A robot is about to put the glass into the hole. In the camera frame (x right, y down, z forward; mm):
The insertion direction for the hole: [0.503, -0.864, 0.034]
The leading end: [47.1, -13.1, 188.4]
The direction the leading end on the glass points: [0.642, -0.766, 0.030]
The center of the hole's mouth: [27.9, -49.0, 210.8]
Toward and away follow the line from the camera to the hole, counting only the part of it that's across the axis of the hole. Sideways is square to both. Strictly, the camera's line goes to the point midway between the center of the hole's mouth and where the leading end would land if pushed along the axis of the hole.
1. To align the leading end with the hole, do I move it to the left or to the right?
left
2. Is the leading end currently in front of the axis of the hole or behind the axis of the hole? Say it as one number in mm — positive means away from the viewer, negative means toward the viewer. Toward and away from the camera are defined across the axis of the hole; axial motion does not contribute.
-18.6
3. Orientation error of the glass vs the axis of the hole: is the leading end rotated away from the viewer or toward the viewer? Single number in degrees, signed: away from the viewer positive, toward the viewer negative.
+0.6
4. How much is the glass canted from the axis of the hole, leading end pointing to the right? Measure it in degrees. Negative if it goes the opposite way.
+9.8
